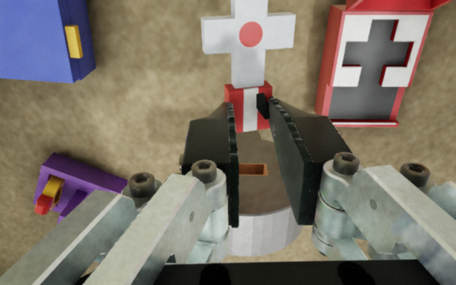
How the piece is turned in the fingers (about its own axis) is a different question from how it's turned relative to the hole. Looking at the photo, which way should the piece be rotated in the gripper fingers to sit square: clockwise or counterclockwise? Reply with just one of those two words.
clockwise
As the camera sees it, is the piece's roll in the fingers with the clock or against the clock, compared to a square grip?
against the clock
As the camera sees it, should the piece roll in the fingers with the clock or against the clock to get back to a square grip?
with the clock
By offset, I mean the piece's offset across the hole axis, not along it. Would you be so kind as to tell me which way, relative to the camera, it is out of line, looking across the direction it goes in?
Toward the camera
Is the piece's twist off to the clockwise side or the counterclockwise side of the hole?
counterclockwise
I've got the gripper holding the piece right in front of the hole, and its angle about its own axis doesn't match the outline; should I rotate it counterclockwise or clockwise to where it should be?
Rotate it 15° clockwise.
